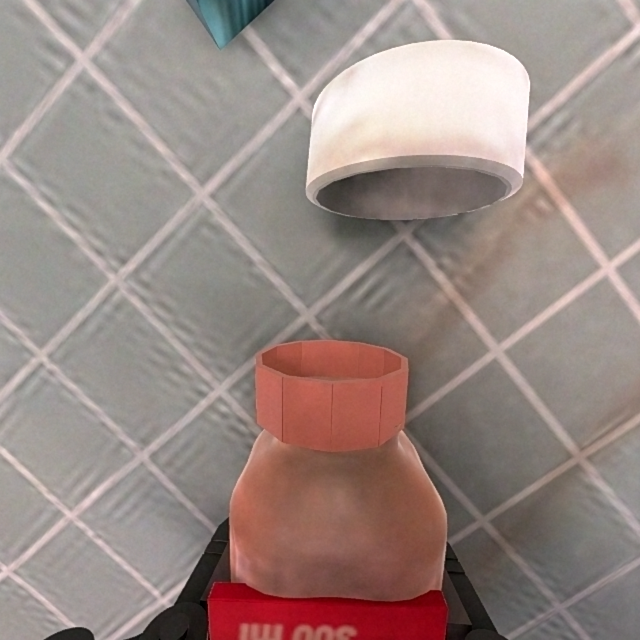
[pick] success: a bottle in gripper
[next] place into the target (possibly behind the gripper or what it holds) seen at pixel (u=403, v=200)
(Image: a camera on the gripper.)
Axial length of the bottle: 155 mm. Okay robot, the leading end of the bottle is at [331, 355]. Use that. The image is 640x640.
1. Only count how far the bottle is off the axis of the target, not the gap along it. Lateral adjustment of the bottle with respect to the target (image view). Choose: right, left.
Right

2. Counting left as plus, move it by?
-14.1 mm

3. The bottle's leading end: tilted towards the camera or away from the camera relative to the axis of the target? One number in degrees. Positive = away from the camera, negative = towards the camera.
1

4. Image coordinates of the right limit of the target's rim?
[497, 199]

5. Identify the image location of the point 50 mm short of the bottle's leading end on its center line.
[324, 537]

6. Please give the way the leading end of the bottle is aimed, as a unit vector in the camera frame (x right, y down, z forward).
[0.03, -0.99, -0.15]

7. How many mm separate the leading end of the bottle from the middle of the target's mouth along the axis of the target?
35.3 mm

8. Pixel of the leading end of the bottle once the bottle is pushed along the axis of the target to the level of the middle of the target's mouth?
[337, 199]
